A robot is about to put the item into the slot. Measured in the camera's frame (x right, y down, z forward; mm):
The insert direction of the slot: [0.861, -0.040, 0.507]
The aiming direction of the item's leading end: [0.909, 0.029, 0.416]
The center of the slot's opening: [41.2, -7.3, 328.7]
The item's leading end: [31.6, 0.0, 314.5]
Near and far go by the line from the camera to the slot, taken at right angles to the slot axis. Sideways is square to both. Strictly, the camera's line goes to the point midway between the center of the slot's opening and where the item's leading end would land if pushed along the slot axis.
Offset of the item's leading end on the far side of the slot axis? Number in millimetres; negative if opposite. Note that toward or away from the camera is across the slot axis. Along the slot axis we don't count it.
-7.2
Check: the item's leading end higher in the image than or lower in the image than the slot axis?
lower
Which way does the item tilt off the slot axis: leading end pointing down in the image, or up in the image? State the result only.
down
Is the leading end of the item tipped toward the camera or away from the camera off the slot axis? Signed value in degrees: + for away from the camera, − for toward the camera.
-6
